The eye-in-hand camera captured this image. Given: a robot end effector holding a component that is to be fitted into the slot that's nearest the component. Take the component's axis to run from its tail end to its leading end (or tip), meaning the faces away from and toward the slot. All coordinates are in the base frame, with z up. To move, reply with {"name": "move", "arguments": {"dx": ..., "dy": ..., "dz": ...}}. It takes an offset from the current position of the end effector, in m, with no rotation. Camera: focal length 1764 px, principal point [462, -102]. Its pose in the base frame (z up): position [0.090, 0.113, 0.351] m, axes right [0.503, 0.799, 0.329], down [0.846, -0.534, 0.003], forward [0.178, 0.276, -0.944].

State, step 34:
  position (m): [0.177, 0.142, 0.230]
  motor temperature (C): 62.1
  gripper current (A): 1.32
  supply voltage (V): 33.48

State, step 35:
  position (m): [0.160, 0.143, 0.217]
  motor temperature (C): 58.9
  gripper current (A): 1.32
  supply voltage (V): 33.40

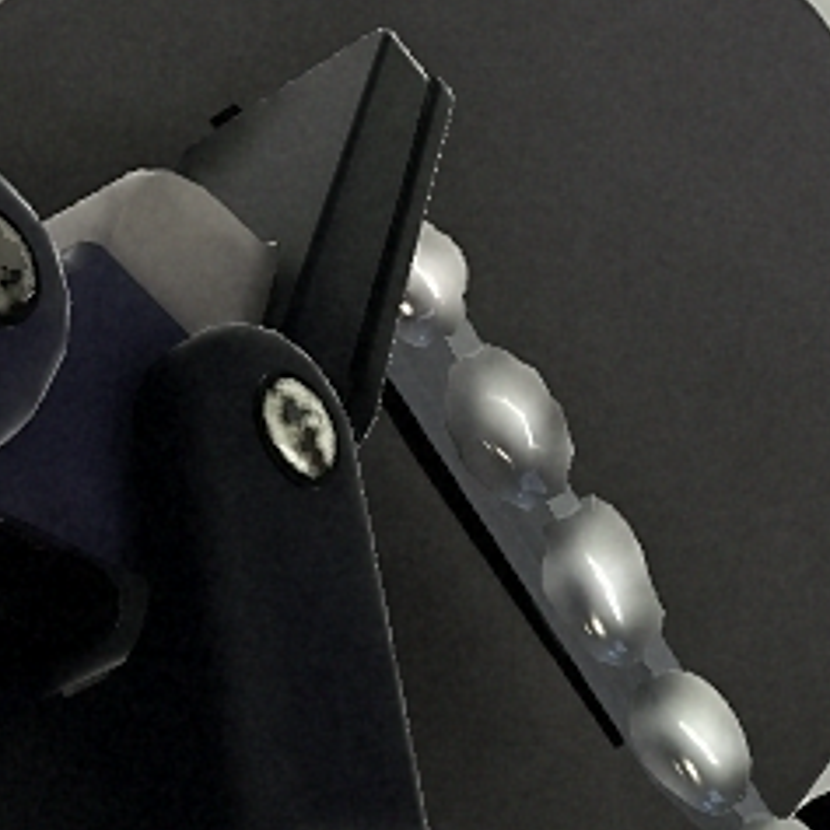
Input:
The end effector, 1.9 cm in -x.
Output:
{"name": "move", "arguments": {"dx": -0.019, "dy": 0.000, "dz": 0.000}}
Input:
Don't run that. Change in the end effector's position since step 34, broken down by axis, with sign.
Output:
[-0.017, 0.001, -0.013]
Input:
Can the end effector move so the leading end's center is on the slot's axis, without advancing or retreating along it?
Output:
{"name": "move", "arguments": {"dx": 0.000, "dy": 0.000, "dz": 0.000}}
